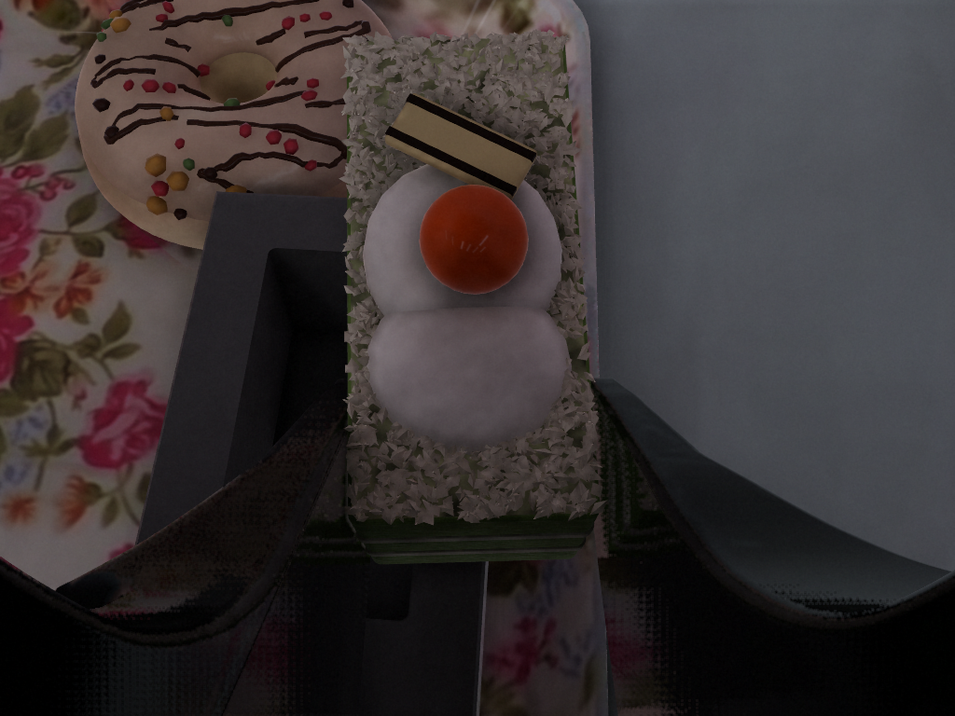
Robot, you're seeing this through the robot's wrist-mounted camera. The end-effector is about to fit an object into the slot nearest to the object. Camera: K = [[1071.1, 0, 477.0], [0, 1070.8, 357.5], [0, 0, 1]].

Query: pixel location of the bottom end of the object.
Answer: (466, 348)
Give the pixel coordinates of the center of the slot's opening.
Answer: (331, 416)
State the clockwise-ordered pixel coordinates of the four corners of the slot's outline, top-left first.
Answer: (269, 247), (442, 256), (407, 620), (199, 608)
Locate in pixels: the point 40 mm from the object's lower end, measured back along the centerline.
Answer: (466, 234)
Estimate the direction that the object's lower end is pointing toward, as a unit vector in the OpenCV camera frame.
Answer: [-0.01, 0.31, 0.95]
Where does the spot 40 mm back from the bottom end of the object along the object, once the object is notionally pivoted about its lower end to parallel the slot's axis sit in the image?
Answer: (462, 173)
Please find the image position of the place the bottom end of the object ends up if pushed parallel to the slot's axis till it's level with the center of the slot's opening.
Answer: (468, 413)
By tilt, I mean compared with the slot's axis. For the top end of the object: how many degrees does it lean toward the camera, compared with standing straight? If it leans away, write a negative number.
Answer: +11°
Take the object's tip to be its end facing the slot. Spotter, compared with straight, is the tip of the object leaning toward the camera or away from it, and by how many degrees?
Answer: Away from the camera, 11°
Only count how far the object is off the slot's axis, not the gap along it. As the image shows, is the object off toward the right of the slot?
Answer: Yes
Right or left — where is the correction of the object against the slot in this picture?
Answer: Left
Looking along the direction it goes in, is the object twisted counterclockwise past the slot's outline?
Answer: Yes.
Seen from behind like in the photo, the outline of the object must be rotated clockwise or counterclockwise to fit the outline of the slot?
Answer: clockwise
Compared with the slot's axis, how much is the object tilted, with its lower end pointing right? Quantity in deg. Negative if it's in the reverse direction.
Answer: 1
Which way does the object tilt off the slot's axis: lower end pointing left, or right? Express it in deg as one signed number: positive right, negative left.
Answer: 1
